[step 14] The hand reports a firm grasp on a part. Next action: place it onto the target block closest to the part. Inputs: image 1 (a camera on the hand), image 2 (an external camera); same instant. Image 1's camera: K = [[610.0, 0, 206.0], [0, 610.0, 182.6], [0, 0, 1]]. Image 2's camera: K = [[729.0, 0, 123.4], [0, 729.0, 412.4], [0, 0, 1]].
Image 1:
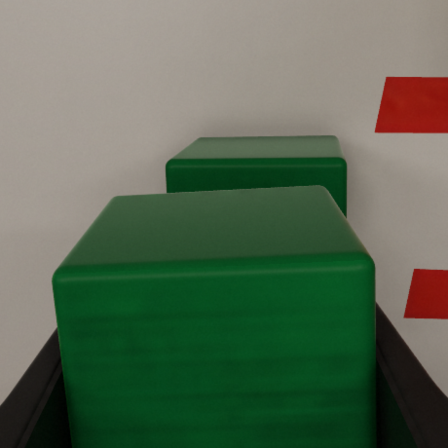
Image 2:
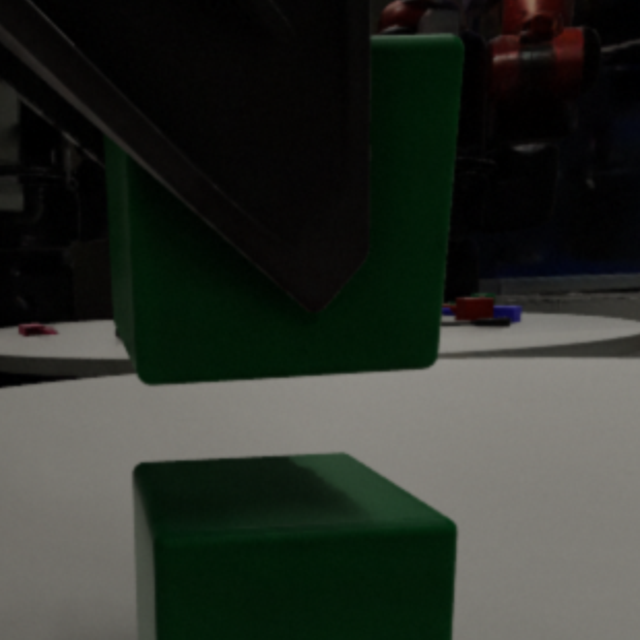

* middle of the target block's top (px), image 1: (254, 248)
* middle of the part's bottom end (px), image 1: (223, 290)
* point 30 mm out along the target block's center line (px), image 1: (241, 289)
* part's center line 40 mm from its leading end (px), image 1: (220, 378)
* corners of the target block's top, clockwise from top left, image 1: (163, 162), (345, 160), (344, 334), (172, 327)
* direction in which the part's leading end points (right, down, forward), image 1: [0.04, -0.21, 0.98]
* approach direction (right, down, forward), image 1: [0.17, -0.21, 0.96]
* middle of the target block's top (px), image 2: (269, 484)
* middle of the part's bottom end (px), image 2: (252, 347)
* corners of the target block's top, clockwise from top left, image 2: (132, 461), (348, 449), (459, 516), (155, 534)
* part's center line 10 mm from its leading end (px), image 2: (253, 294)
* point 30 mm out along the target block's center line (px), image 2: (269, 327)
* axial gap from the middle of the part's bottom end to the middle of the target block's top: 0.026 m
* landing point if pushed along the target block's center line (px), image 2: (253, 478)
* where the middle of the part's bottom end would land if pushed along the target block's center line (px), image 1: (237, 255)

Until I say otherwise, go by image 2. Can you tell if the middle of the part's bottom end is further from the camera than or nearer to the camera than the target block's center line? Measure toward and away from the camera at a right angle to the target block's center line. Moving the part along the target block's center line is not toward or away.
further

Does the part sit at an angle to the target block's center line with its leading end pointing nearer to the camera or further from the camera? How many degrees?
further, 8 deg

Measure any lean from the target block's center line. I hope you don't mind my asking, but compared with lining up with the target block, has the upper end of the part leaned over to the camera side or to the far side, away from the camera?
Camera side

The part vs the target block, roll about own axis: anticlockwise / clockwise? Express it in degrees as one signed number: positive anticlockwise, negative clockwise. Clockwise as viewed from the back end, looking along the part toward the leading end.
1

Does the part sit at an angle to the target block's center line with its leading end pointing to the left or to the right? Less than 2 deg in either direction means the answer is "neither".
neither

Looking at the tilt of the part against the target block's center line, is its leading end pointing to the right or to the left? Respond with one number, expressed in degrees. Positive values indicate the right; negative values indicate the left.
-1

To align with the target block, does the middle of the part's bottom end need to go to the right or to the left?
right

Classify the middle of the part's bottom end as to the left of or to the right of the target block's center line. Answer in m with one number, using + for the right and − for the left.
-0.003

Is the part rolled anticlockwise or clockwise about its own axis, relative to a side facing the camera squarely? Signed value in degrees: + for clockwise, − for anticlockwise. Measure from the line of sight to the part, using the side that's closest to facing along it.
-15

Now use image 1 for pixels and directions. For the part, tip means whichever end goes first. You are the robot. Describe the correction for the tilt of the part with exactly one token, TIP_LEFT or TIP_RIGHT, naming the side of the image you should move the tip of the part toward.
TIP_RIGHT

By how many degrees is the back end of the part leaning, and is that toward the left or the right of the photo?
8°, toward the right.
